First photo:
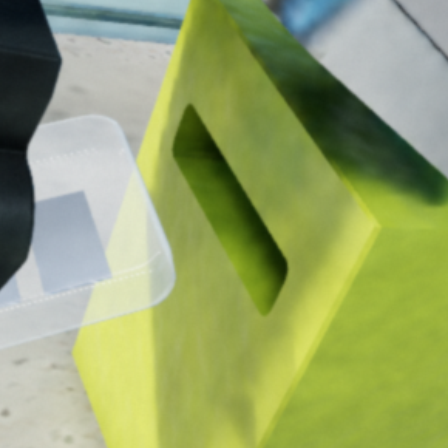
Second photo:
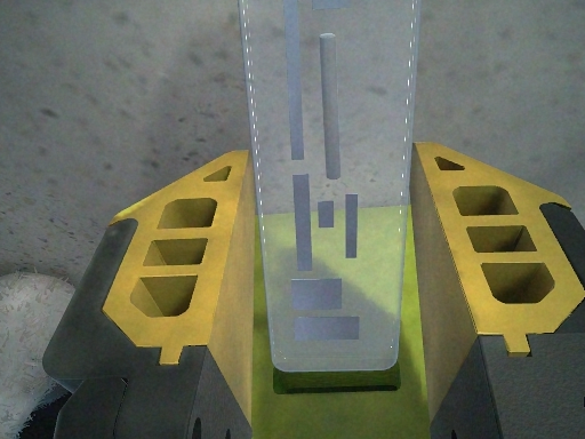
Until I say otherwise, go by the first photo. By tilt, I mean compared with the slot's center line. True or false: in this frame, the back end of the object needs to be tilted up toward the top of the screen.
True
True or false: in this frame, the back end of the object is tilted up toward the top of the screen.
False
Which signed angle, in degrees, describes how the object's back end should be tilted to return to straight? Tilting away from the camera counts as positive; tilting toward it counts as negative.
-18.5°
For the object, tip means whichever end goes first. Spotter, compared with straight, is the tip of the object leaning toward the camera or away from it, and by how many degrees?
Toward the camera, 18.5°
